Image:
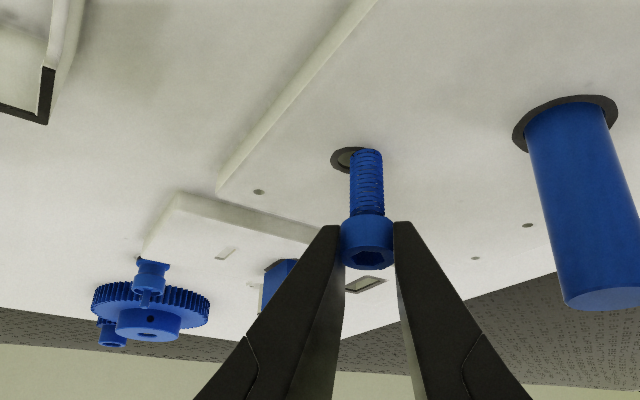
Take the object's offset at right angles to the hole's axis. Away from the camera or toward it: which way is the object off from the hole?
toward
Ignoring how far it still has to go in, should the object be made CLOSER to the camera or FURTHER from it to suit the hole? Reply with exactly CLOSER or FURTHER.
FURTHER
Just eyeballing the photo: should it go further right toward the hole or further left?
It should go further left.
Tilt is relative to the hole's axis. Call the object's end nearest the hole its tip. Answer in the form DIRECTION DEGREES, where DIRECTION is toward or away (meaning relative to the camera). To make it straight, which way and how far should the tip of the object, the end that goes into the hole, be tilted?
toward 4
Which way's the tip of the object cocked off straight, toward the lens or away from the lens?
Away
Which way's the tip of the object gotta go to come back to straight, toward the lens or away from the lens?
Toward
